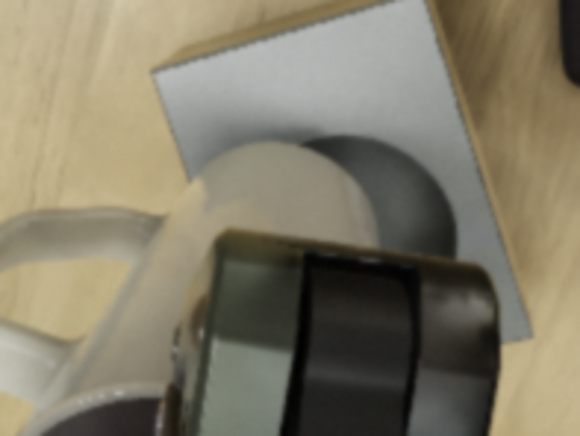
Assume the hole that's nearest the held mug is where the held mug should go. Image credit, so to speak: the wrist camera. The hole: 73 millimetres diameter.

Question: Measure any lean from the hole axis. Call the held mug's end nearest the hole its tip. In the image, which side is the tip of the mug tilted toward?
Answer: Left
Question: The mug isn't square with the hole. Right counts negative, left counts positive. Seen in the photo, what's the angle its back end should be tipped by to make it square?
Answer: 4°
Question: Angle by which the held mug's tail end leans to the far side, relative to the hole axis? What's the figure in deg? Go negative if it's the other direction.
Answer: +4
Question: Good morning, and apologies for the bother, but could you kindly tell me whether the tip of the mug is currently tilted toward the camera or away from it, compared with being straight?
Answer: Toward
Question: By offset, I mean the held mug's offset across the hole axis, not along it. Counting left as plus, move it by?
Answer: -23.9 mm
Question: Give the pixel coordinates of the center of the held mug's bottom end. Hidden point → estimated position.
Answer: [277, 232]
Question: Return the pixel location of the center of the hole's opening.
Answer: [350, 235]
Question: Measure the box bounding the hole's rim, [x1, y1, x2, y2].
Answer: [249, 135, 457, 333]
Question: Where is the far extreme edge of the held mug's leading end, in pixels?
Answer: [251, 313]
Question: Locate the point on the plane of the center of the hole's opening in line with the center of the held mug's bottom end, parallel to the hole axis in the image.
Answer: [283, 219]
